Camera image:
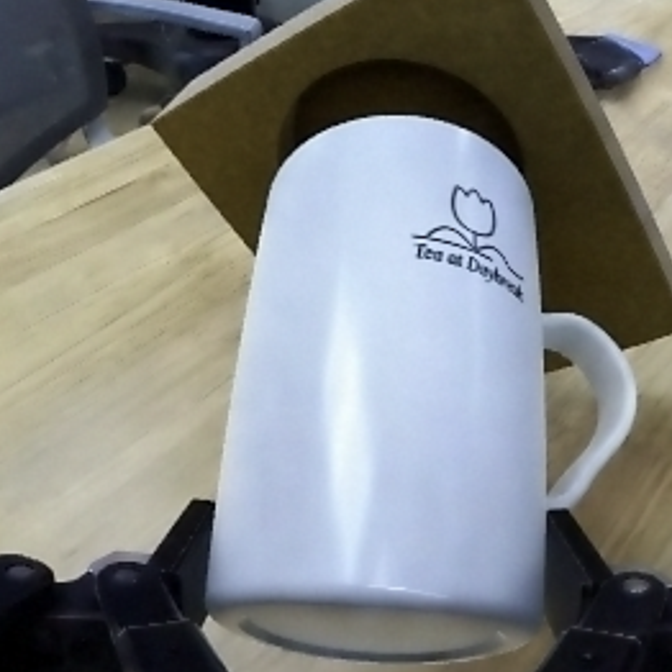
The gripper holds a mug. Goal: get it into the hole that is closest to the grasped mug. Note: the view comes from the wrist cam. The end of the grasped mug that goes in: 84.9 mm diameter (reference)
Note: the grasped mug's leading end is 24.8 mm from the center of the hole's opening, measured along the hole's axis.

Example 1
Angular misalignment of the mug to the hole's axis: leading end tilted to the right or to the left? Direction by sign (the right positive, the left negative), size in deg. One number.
-9
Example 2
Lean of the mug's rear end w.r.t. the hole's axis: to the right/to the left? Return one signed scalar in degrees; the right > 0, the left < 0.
9
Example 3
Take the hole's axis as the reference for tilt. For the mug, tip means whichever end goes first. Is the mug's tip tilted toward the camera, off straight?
Yes.
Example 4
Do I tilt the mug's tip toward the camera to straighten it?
No.
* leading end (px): (399, 223)
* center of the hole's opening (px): (397, 174)
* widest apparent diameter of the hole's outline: 251 px
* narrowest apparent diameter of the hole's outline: 206 px
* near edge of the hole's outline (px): (430, 64)
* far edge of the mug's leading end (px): (371, 306)
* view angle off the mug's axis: 43 degrees
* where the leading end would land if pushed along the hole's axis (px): (412, 180)
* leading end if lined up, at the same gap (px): (383, 217)
